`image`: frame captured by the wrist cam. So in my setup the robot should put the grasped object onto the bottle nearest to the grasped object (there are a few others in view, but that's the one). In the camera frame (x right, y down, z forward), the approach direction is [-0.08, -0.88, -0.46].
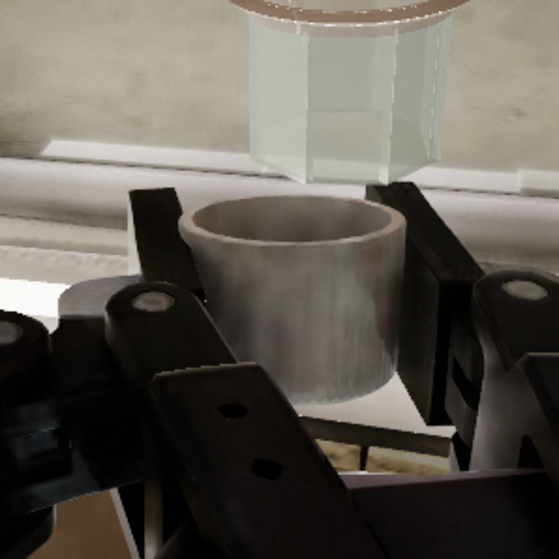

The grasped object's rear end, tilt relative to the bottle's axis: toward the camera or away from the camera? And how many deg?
Toward, 15 degrees
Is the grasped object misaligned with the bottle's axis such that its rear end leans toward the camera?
Yes
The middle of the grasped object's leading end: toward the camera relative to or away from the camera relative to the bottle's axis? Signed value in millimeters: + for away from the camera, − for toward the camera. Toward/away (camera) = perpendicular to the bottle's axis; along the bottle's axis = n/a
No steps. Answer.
-2
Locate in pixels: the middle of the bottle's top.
(340, 143)
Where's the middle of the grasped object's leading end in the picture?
(290, 215)
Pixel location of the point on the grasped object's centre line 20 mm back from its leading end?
(288, 346)
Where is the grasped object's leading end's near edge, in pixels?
(286, 245)
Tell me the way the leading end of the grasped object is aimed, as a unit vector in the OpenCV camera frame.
[-0.03, -0.97, -0.23]
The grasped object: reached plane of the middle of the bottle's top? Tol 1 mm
No
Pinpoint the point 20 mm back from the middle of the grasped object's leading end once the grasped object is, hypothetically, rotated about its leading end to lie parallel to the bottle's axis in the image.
(288, 330)
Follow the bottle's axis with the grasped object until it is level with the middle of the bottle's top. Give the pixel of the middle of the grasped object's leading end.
(291, 148)
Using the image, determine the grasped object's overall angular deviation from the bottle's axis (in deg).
15 degrees
